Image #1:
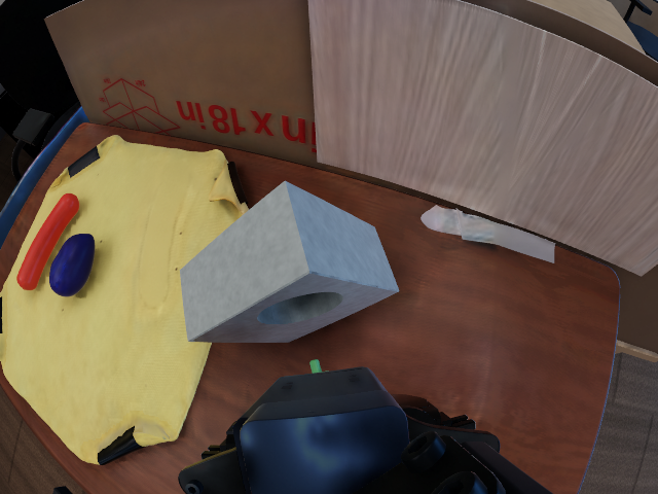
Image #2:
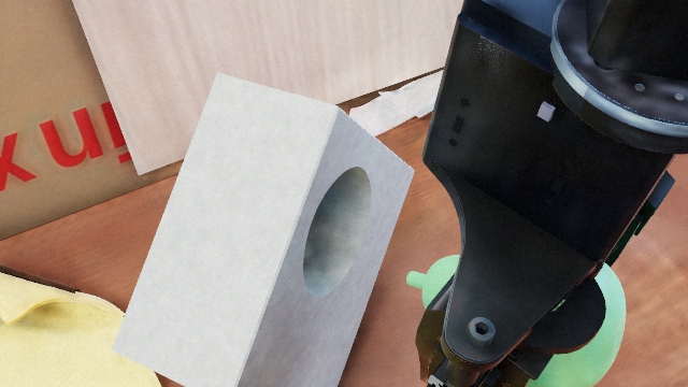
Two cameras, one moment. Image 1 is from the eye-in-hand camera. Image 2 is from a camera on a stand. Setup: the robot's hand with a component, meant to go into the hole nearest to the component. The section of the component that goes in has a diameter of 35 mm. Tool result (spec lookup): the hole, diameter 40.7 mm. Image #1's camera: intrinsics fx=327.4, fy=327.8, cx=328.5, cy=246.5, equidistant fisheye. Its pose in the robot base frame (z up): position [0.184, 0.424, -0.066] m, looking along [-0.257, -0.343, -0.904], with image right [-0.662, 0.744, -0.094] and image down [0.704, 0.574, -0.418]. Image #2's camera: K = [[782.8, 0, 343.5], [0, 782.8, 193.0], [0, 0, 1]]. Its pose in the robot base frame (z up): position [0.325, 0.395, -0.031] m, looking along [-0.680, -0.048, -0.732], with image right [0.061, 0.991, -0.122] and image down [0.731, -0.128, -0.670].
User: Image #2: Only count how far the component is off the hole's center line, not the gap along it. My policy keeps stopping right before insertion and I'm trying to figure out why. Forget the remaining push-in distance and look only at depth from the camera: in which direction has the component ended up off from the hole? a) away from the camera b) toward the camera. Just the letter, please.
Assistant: a
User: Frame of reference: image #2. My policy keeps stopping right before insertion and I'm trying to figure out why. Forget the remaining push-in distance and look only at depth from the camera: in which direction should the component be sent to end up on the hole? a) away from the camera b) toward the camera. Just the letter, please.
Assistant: b
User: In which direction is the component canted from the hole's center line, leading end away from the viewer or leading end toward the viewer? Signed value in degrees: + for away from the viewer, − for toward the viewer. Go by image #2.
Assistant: 5
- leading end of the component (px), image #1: (313, 360)
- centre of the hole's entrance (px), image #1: (300, 310)
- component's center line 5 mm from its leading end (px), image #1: (316, 370)
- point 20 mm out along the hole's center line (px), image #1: (311, 351)
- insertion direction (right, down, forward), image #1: [-0.27, -0.86, 0.43]
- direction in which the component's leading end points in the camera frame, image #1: [-0.27, -0.81, 0.52]
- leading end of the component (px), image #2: (408, 277)
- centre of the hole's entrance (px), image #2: (339, 232)
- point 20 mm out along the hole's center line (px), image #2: (399, 253)
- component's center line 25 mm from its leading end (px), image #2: (488, 300)
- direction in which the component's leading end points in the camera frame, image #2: [-0.85, -0.21, 0.48]
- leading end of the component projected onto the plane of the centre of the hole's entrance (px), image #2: (340, 252)
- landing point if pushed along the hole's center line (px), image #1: (301, 314)
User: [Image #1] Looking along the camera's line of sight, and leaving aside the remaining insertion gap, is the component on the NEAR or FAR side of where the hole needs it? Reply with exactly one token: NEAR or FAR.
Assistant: FAR
